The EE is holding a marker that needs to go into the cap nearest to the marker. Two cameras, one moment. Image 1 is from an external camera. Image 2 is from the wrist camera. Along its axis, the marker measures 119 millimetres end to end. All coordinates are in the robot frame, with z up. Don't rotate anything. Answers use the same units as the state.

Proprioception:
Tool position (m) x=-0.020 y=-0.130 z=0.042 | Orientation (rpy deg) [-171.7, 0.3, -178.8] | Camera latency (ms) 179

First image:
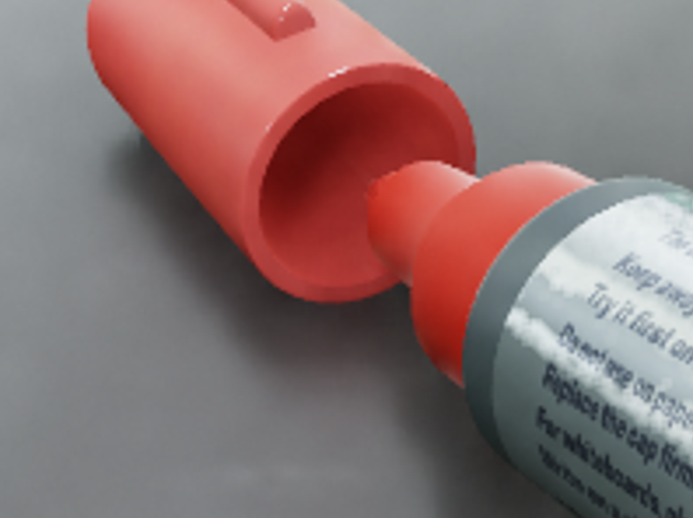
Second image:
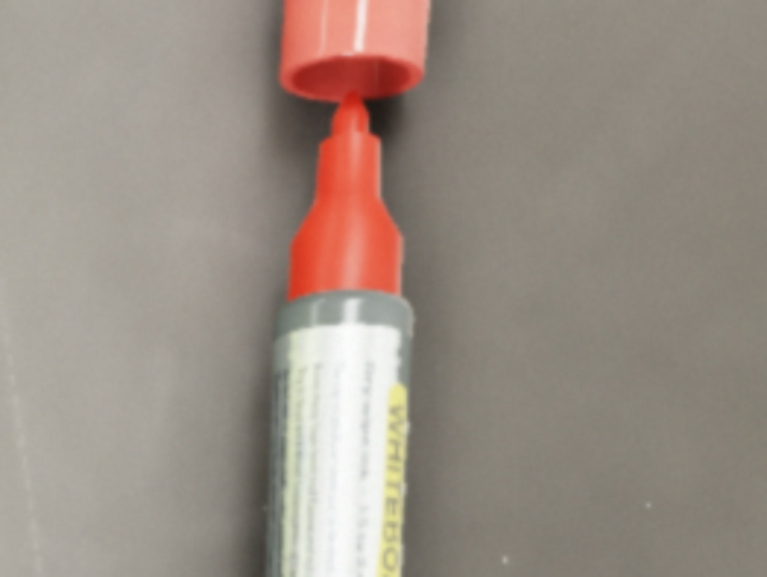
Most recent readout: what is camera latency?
179 ms
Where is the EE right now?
x=-0.020 y=-0.130 z=0.042
